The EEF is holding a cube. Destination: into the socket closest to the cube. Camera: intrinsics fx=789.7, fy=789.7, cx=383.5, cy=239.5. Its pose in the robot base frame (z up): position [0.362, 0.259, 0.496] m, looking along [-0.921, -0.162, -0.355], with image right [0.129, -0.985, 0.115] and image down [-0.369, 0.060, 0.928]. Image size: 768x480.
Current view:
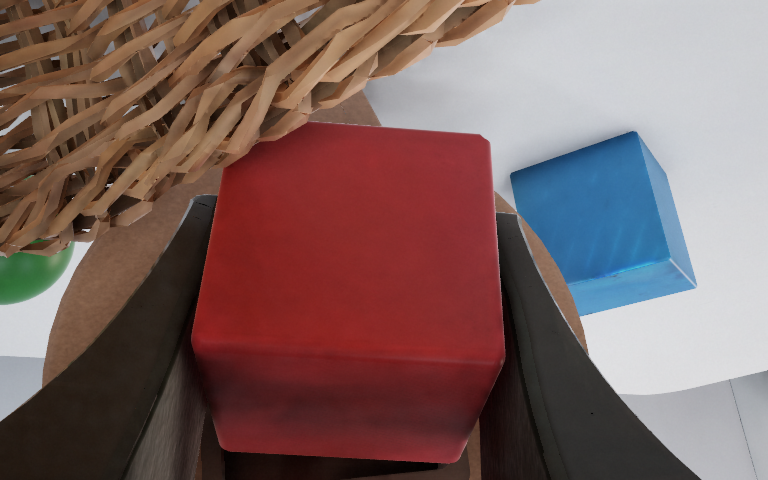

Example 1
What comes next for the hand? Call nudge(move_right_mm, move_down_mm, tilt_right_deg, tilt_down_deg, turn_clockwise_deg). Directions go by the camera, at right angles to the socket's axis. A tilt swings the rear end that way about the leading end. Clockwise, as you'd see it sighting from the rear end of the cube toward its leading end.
nudge(-2.8, -0.2, 2, 13, -9)
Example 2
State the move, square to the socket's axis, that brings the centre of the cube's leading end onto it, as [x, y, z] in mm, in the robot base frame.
[0.0, 2.7, -0.5]
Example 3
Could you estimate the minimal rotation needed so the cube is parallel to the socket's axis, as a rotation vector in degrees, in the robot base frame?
[0, -14, -1]
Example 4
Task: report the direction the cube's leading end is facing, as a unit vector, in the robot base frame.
[-0.97, -0.02, 0.23]
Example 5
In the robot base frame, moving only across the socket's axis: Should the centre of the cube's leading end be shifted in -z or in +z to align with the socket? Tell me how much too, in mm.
-z, 0.5 mm
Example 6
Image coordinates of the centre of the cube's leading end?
(346, 352)
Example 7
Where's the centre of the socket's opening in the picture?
(329, 365)
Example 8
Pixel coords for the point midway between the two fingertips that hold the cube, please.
(354, 243)
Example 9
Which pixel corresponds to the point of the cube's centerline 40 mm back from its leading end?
(356, 251)
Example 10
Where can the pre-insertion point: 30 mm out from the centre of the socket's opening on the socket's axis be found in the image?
(339, 333)
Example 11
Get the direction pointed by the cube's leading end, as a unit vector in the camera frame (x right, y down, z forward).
[-0.08, 0.57, 0.81]
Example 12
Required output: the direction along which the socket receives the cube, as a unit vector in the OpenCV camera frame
[-0.13, 0.37, 0.92]
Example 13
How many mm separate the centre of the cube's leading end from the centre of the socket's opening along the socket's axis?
Unclear from nearly end-on: about 12 to 32 mm. A side view would settle it.
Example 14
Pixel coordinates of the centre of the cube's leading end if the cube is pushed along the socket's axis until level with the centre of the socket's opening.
(341, 367)
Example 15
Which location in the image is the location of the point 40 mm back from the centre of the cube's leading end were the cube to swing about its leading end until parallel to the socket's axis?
(365, 298)
